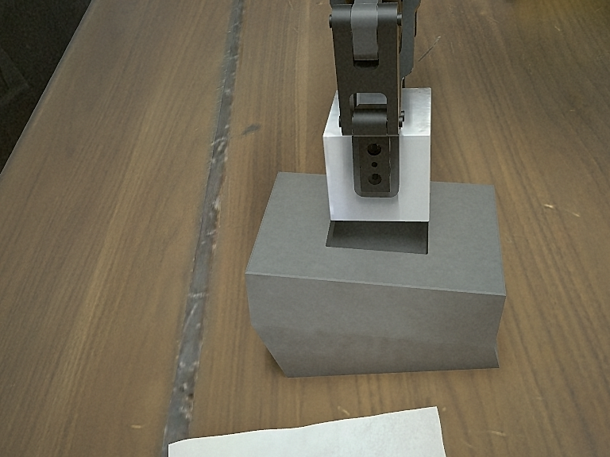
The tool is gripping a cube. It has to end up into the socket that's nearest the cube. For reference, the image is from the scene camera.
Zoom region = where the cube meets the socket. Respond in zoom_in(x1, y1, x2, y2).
zoom_in(270, 110, 480, 320)
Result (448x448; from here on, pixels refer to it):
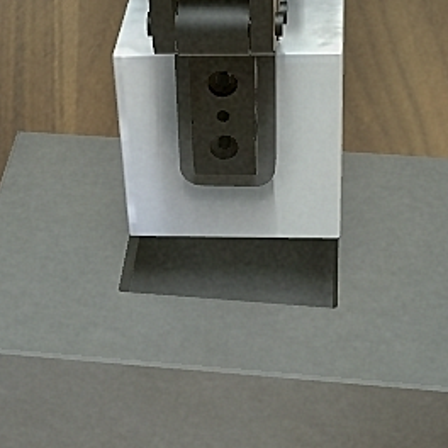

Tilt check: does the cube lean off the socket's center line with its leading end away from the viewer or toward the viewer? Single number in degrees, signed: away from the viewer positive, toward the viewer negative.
-3

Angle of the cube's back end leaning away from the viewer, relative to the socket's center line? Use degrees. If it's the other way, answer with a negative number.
+3

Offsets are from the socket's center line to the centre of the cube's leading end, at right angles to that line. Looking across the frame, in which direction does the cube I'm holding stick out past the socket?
To the right.

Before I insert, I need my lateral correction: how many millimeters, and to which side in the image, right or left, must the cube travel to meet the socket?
0.9 mm, left

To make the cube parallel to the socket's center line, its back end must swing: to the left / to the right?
Right

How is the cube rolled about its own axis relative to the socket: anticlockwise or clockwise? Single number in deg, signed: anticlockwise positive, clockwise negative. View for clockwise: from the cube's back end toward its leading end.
0

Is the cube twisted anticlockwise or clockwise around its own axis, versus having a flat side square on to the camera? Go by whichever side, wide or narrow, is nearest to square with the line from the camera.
Clockwise

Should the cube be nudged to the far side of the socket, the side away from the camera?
No

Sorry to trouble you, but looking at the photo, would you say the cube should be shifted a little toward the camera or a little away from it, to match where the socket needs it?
toward

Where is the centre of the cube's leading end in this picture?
[240, 178]

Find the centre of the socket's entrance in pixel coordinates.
[234, 229]

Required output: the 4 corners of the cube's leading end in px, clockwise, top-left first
[154, 125], [342, 124], [340, 239], [128, 237]

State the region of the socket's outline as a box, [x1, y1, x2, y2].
[118, 159, 339, 308]

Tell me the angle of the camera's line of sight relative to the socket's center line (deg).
52°

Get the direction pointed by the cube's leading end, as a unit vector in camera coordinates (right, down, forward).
[0.10, 0.81, 0.58]

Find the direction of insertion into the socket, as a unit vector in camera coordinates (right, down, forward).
[0.03, 0.77, 0.64]

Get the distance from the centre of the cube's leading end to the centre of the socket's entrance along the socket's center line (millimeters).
8.2 mm

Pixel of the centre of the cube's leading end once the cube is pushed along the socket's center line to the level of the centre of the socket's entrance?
[239, 203]
